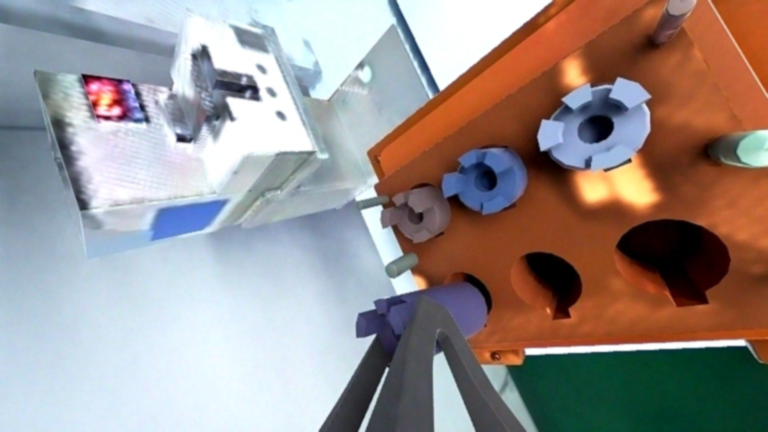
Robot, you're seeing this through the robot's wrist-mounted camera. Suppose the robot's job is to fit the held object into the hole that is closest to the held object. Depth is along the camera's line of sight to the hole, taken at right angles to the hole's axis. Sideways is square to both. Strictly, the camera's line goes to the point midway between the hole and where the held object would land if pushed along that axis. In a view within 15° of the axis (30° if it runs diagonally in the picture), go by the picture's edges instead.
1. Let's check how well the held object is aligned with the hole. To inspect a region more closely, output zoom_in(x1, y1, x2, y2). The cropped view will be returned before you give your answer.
zoom_in(310, 162, 580, 432)
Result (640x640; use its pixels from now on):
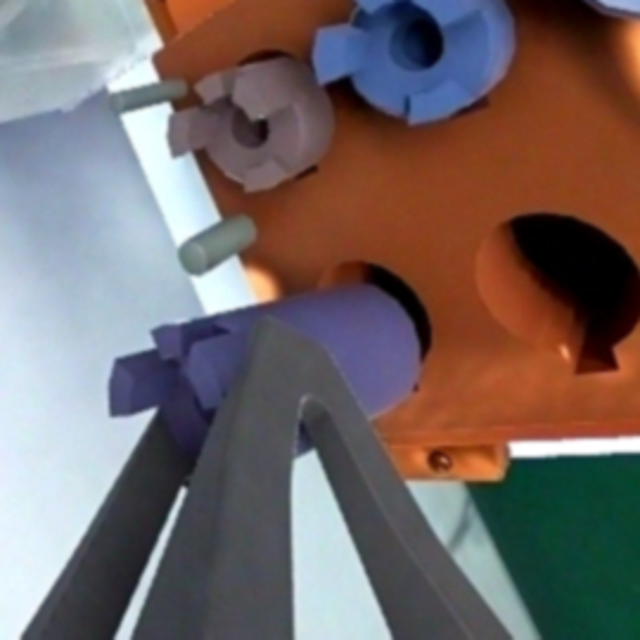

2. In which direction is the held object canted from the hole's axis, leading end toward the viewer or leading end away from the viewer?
Away

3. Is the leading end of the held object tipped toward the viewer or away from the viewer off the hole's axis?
Away

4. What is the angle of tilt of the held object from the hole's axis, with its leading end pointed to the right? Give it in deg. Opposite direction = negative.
14.4

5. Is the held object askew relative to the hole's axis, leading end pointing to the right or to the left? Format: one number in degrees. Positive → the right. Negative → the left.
14.4
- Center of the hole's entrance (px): (373, 327)
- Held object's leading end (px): (362, 343)
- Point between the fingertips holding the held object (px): (240, 368)
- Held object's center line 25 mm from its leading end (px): (298, 366)
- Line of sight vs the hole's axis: 35.4°
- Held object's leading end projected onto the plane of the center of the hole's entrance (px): (374, 329)
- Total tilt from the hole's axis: 15.8°
